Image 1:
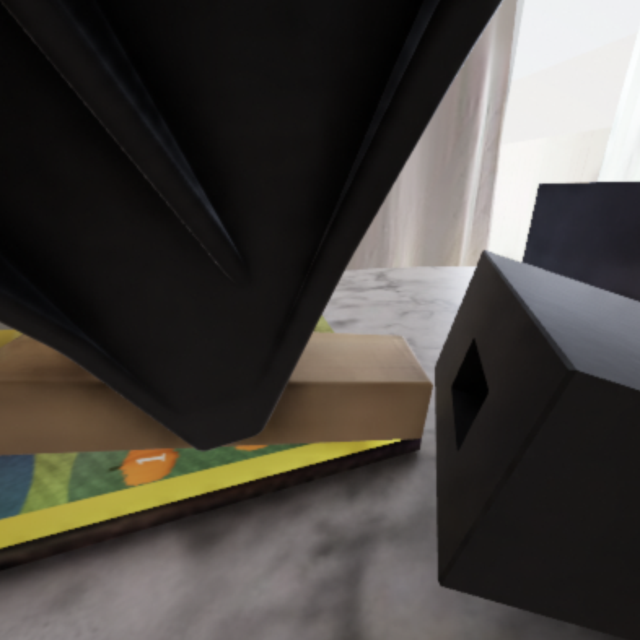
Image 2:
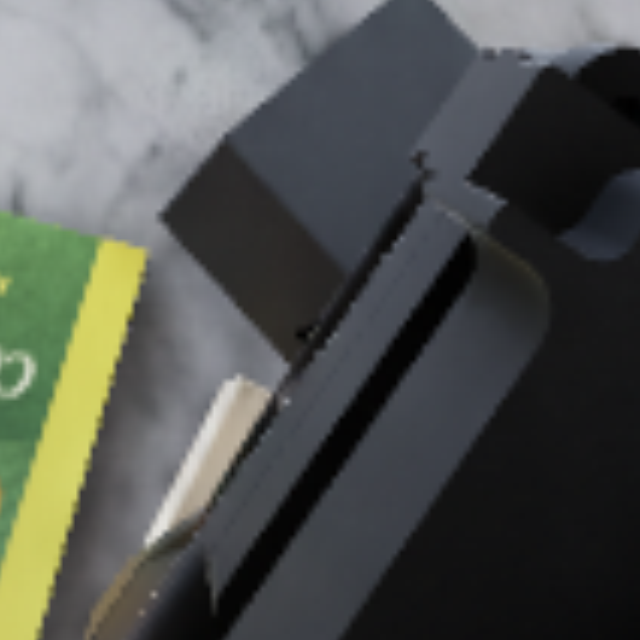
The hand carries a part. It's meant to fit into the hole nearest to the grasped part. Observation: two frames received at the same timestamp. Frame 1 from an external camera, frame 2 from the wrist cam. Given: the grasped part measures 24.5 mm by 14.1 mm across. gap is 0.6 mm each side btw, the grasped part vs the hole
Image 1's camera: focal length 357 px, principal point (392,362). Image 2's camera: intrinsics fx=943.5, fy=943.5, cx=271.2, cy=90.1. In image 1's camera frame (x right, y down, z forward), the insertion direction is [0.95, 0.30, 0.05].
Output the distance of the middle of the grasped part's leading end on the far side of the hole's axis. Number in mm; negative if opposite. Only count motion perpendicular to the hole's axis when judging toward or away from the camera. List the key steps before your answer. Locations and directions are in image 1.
Image 1: leading end at (412,382), hole at (466,388)
Image 2: leading end at (294,411), hole at (358,379)
Let g be the gap along the axis, d the offset away from image 1's camera, and s the offset downward in image 1
s ≈ 2.4 mm
In image 1 it looks 12.2 mm out along the axis: 0.97 g + 0.26 d = 12.2
In image 2 it looks -4.7 mm across the axis (right is positive): -0.96 d + 0.28 s = -4.7
Solving: g = 11.1 mm, d = 5.6 mm
Answer: 5.6
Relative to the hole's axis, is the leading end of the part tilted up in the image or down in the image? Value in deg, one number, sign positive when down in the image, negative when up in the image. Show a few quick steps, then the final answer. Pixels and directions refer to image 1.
Leading end at (412,382)
50 mm back along its center line: (172,382)
If it were straight, that would be at (204,317)
The difference has a component of 65.5 px down in the image
At about 4.7 px/mm, that's 65.5 / 4.7 = 13.9 mm
Its tail end leans asin(13.9 / 50) = 16° that way, so its leading end points up in the image
Answer: -16
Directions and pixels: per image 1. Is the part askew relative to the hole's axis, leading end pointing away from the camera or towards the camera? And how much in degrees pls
13° away
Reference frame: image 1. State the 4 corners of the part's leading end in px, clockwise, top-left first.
(404,334), (435,384), (422,440), (396,381)
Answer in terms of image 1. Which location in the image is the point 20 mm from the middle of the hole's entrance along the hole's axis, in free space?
(379,361)
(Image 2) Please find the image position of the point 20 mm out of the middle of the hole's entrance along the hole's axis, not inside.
(286,463)
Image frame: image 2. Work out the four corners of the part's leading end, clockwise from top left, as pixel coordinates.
(226,379), (242,375), (367,445), (342,445)
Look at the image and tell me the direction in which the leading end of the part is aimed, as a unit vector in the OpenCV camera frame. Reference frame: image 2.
[0.45, -0.80, 0.41]
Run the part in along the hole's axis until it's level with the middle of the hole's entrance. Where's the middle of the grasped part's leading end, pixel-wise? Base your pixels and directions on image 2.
(333,367)
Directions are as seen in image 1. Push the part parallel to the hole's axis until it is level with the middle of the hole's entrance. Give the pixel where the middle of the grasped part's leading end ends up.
(457,396)
